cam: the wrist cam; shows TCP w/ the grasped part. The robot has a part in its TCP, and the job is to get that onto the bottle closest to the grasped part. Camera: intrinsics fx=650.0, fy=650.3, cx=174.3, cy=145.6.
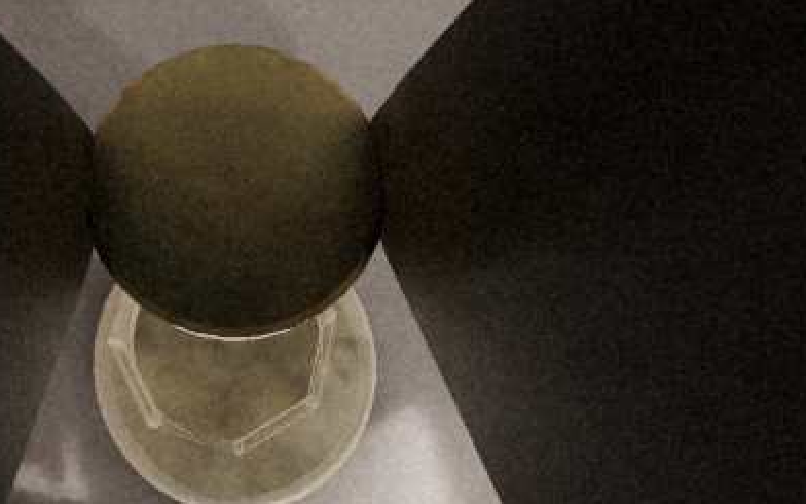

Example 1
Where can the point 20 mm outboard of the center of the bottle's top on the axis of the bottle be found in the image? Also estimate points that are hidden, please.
[208, 294]
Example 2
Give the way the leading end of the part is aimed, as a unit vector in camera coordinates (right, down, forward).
[0.08, 0.32, 0.94]
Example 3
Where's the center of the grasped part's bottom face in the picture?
[231, 198]
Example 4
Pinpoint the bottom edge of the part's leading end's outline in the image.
[237, 341]
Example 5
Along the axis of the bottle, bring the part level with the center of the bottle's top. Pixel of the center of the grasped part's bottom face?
[234, 218]
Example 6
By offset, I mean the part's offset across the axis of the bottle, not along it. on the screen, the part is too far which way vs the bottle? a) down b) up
b
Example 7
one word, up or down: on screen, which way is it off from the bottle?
up
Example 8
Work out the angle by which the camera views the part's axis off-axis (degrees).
14°
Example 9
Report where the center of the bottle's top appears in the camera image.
[221, 327]
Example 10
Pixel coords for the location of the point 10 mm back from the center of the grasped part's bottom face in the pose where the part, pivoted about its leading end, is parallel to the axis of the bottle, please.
[227, 168]
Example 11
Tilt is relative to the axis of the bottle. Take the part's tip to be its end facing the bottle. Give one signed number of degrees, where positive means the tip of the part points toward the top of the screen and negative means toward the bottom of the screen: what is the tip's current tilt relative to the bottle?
7
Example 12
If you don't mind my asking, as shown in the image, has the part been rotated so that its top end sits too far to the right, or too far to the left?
Its top end sits 3° too far to the right.
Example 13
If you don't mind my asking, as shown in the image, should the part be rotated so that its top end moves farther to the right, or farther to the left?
Its top end should move 3° farther to the left.
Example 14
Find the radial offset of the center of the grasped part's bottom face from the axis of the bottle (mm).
16 mm
